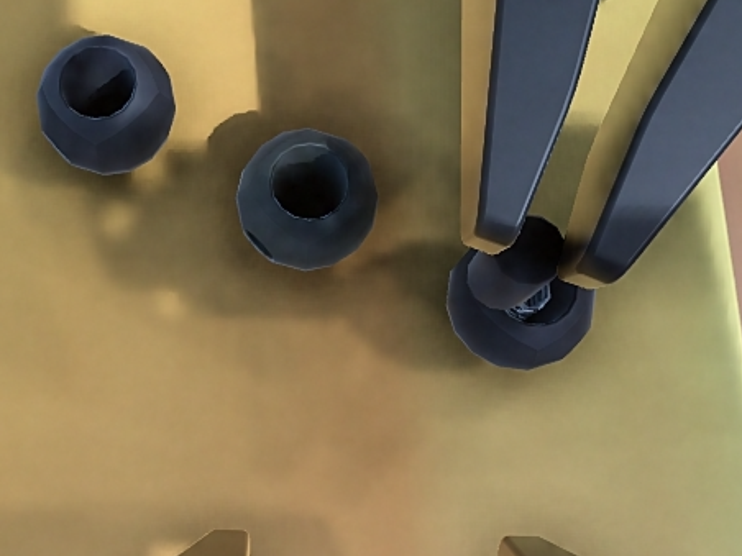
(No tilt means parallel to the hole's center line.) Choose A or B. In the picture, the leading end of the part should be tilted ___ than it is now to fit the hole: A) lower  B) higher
B
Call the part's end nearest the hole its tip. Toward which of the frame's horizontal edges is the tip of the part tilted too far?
Toward the bottom edge
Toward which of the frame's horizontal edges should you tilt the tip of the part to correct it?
Toward the top edge
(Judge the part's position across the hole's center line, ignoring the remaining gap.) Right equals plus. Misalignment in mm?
-5 mm
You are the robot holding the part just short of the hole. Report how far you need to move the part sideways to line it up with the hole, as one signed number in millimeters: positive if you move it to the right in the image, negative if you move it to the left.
+5 mm
